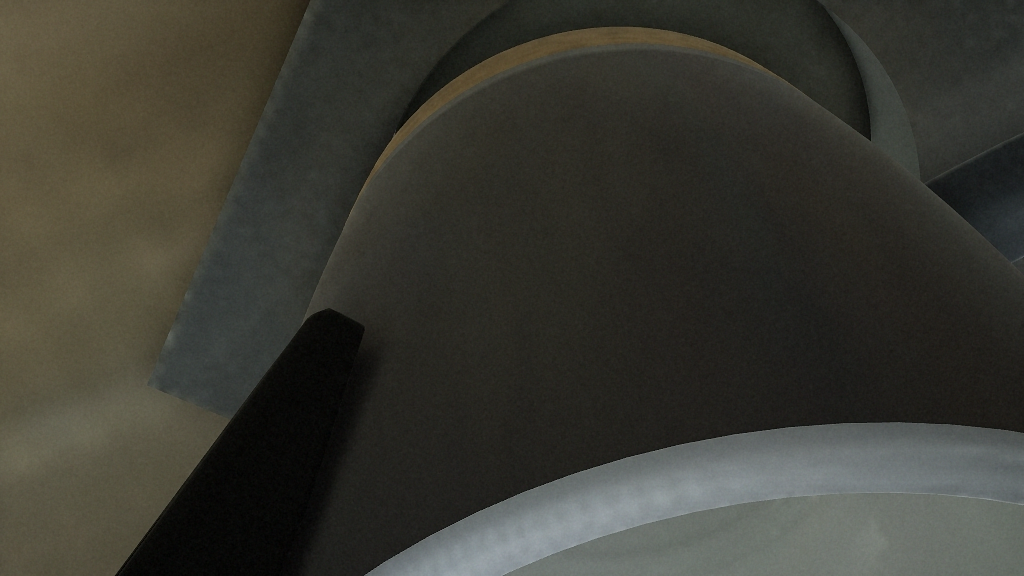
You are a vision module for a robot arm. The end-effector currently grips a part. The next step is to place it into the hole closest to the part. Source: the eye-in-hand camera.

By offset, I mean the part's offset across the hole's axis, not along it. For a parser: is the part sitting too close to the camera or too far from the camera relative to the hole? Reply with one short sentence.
It is too far from the camera.
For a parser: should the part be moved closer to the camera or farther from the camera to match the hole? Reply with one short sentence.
It should be moved closer to the camera.
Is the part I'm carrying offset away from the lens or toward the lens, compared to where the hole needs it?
It's offset away from the lens.
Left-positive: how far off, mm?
7.3 mm
